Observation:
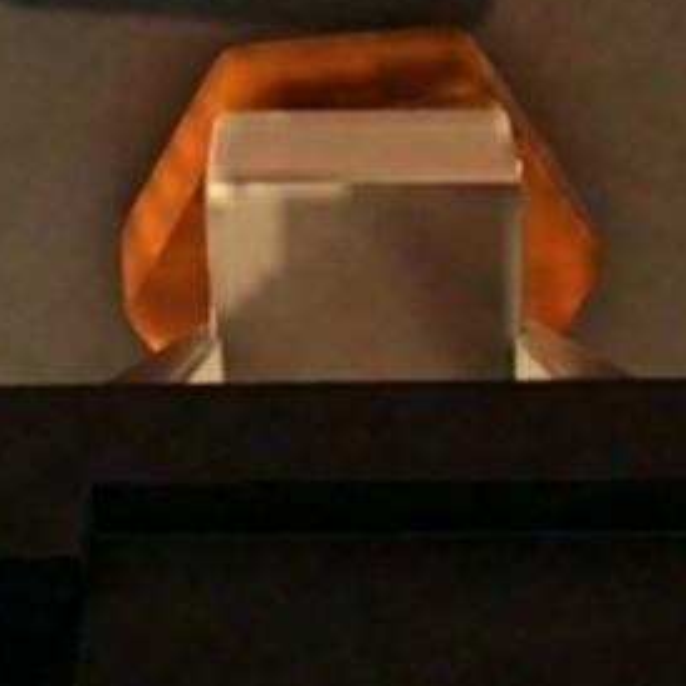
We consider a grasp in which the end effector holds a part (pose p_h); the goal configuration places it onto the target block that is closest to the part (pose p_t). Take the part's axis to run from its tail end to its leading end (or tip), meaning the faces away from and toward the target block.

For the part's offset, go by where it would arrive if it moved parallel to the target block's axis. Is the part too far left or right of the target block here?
left
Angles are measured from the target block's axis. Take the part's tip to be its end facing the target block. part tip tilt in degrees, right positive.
7.3
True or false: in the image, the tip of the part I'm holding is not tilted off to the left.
True
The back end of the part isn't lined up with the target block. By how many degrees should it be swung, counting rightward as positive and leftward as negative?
+7.3°
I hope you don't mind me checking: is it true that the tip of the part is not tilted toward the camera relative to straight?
Yes
